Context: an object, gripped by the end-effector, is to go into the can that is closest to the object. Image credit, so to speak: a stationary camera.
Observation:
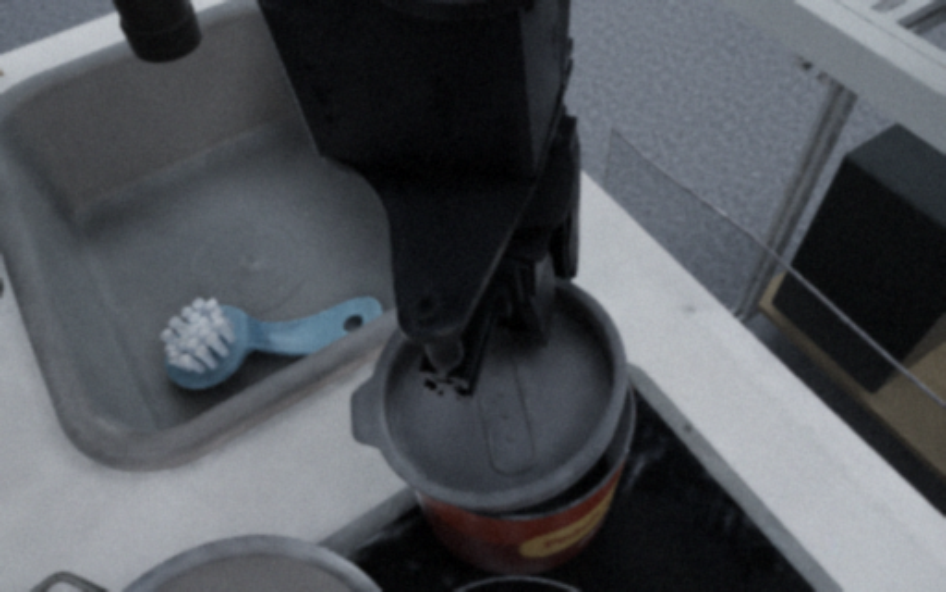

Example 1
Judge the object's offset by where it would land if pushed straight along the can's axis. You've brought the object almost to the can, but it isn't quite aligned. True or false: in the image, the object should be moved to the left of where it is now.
False
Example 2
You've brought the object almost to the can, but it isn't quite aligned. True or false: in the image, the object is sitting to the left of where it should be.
True
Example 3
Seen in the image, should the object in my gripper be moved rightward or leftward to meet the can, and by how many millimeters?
Rightward, 2.9 mm
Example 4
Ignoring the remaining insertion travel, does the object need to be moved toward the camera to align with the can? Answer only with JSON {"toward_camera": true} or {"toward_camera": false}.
{"toward_camera": false}
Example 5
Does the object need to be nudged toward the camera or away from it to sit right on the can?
Away from it
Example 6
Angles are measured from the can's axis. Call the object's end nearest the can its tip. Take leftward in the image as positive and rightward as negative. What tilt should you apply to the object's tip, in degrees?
13°
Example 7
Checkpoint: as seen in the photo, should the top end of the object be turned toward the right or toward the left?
right
